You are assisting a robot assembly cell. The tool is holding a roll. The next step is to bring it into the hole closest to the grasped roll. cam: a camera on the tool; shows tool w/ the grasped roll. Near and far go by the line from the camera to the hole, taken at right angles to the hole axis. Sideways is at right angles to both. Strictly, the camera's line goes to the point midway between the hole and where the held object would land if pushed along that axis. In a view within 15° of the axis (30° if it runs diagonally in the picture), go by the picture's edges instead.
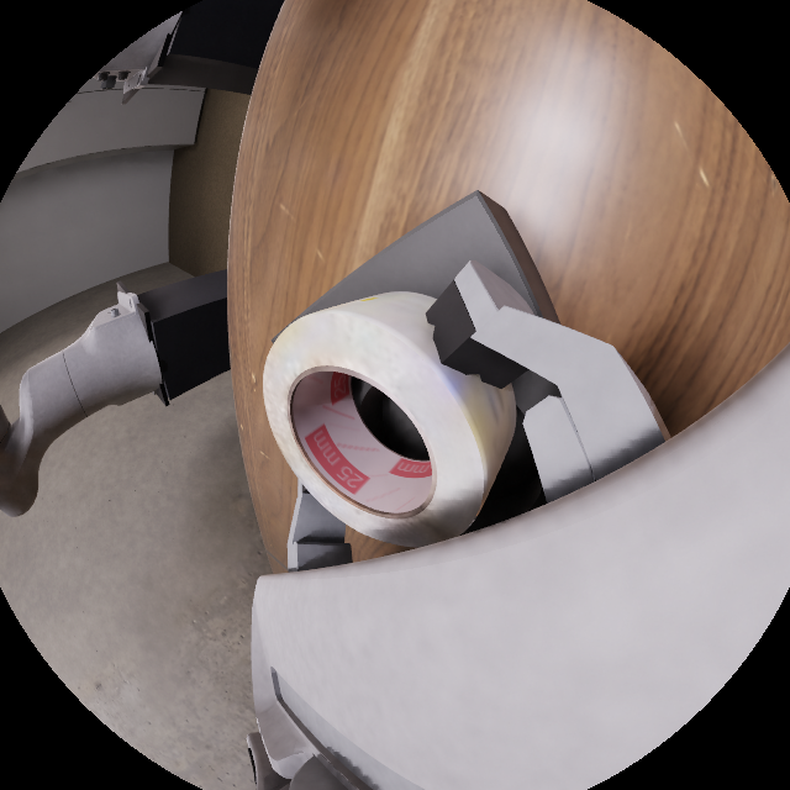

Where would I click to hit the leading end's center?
(407, 401)

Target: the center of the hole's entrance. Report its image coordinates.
(439, 461)

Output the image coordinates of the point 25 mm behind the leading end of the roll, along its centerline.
(358, 444)

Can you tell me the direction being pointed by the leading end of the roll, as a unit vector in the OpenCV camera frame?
[0.52, -0.41, 0.75]

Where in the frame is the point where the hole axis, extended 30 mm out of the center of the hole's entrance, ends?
(395, 525)

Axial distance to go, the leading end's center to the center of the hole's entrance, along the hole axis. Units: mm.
1.3 mm

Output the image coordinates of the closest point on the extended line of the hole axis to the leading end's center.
(438, 464)

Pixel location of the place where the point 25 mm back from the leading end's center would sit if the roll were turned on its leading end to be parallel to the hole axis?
(360, 446)

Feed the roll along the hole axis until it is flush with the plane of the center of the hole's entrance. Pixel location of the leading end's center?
(409, 399)

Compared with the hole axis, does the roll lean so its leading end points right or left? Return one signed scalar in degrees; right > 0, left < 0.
2

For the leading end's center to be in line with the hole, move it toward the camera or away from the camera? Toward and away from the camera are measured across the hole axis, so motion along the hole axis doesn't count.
away

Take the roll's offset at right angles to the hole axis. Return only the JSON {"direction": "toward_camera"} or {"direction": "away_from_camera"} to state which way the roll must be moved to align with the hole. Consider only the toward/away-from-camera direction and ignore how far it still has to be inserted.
{"direction": "away_from_camera"}

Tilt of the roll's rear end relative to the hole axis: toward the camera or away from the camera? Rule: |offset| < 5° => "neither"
neither

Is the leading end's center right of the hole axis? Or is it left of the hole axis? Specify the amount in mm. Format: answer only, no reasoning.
left, 20.4 mm

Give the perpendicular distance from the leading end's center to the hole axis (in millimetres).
24.0 mm
